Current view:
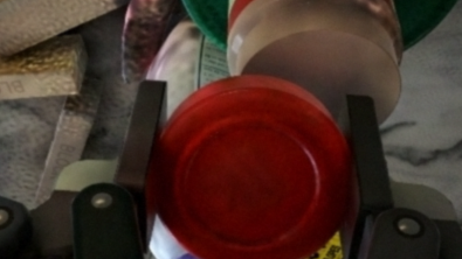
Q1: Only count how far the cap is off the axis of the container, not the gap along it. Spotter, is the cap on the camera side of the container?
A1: No
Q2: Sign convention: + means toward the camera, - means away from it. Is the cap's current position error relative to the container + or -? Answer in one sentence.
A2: The error is -.
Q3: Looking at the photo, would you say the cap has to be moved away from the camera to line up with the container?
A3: No
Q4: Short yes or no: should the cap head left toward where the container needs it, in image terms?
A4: No
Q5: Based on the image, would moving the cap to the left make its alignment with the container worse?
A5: Yes
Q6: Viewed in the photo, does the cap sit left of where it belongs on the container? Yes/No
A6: Yes
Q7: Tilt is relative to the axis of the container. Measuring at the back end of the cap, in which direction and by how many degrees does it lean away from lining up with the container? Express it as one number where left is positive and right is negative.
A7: -3°
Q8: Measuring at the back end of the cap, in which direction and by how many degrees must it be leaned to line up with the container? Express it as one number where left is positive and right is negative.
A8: +3°
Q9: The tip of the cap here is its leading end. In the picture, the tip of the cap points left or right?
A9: left
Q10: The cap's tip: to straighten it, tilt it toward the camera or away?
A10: Toward, by 25°.
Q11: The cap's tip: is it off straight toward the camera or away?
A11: Away, by 25°.
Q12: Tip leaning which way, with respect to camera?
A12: Away from the camera.
